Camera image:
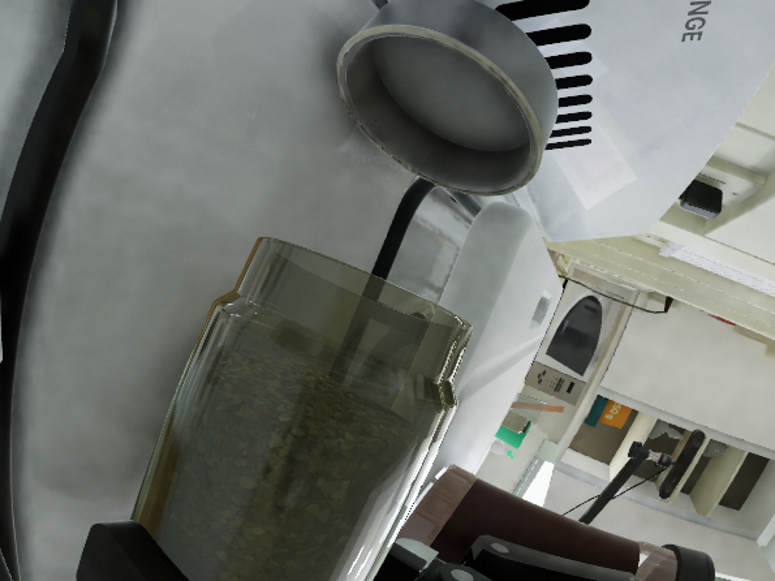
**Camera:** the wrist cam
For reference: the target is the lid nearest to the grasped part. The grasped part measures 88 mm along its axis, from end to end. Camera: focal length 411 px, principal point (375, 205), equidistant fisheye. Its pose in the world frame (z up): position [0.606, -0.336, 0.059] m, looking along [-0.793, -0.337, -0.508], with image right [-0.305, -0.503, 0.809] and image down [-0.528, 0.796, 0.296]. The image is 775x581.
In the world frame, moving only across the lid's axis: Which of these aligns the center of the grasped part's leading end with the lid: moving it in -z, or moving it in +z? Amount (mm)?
-z, 3.3 mm
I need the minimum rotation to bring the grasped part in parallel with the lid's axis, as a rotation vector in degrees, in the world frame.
[-6, 0, -8]
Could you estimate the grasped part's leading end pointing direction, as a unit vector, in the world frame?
[0.12, -0.99, -0.10]
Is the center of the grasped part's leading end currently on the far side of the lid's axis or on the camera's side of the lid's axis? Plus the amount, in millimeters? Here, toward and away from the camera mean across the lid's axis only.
Far side, 3.0 mm
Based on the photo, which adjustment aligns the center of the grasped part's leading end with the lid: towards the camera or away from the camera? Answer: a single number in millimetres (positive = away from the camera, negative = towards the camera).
-3.0
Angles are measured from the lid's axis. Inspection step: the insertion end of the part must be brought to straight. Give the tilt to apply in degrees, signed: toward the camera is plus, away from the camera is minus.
-4°
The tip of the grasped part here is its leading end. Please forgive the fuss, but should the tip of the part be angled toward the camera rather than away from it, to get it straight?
No
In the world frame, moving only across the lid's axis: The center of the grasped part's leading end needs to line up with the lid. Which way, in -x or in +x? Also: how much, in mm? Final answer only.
+x, 5.3 mm
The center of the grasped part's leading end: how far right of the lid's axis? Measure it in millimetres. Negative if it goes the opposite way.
5.5
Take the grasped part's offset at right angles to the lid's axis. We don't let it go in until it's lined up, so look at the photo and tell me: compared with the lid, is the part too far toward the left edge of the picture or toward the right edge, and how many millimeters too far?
Toward the right edge, 5.5 mm
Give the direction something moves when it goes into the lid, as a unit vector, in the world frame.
[-0.01, -1.00, 0.01]
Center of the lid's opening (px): (431, 122)
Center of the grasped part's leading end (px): (364, 287)
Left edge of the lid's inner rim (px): (343, 71)
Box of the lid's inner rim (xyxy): [343, 37, 529, 189]
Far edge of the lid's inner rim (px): (408, 165)
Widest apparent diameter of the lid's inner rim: 207 px
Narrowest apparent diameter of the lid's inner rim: 119 px
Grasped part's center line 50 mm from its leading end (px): (259, 528)
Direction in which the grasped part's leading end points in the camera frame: [0.38, -0.88, 0.29]
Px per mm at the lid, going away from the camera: 2.8
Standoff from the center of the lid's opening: 33.7 mm
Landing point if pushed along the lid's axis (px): (450, 144)
